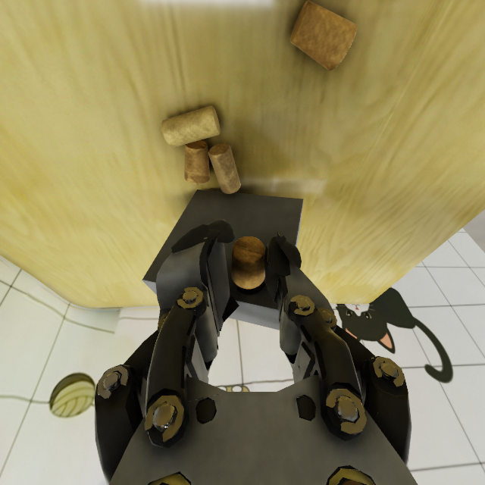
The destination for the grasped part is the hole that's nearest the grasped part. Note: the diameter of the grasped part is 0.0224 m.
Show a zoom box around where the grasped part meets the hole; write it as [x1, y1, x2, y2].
[210, 220, 310, 320]
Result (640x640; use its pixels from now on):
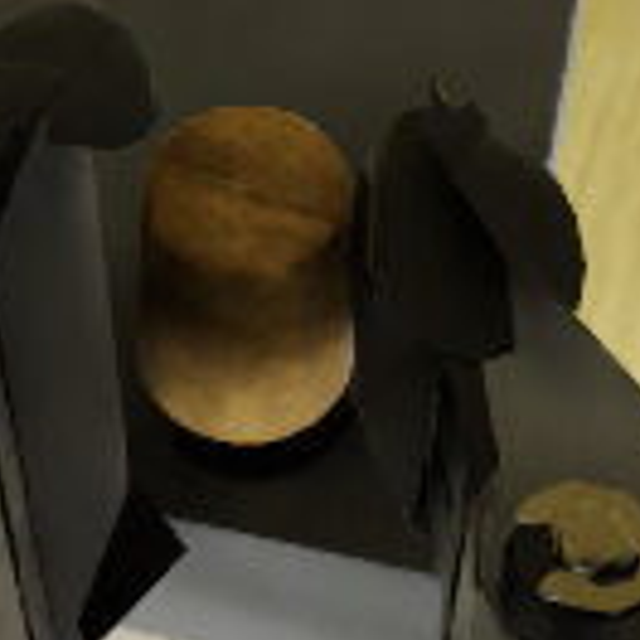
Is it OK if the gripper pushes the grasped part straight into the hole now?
No. Tilt the grasped part's tail end 5° left and 6° away from the camera, pivoting on its leading end. Then slide it straight in.
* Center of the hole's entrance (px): [254, 378]
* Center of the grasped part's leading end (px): [245, 342]
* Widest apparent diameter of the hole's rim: 219 px
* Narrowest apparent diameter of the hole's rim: 194 px
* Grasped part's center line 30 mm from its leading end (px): [246, 190]
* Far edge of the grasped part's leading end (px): [228, 247]
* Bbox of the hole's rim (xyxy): [146, 285, 364, 480]
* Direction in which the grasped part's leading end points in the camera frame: [0.02, 0.55, 0.84]
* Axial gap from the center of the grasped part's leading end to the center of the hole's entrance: 8 mm
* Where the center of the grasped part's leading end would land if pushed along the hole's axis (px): [252, 379]
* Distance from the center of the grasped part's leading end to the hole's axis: 0 mm
